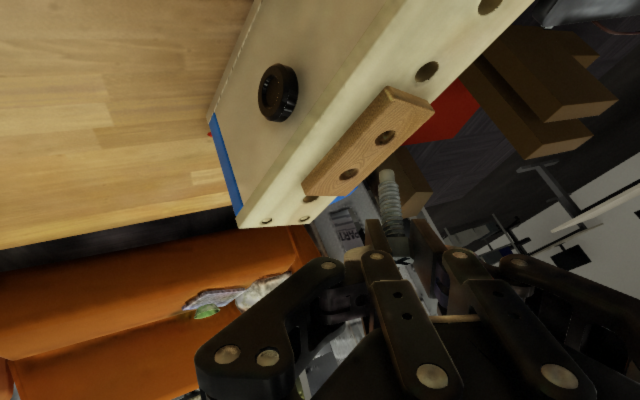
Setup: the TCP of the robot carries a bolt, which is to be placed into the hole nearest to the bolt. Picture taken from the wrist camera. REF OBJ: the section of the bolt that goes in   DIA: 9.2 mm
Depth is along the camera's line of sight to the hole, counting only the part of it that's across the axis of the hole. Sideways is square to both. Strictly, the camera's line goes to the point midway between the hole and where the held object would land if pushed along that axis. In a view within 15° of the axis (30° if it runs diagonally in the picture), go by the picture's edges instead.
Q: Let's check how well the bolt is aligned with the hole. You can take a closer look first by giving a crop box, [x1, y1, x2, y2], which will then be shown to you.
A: [310, 110, 440, 240]
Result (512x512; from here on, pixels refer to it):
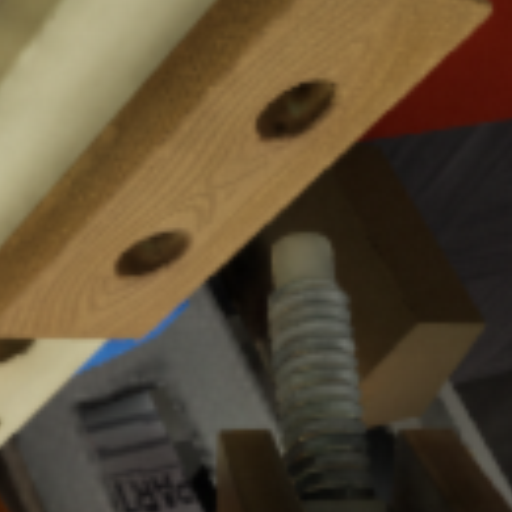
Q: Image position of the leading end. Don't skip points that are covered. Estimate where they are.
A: (300, 246)
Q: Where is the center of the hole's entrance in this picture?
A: (296, 111)
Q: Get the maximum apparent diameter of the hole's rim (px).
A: 89 px
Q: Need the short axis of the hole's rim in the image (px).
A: 42 px
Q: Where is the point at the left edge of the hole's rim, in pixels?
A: (257, 134)
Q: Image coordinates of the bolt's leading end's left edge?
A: (272, 254)
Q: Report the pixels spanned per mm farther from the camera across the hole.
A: 3.2
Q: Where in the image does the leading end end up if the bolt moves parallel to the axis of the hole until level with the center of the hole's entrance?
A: (236, 131)
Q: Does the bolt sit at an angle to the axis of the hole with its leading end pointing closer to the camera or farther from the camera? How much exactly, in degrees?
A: Farther, 11 degrees
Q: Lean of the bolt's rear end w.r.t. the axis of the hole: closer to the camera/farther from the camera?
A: Closer
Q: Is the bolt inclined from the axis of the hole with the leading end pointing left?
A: No
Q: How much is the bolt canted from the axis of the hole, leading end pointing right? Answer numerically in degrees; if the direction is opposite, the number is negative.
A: +18
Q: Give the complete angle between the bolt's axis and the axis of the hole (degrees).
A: 21 degrees
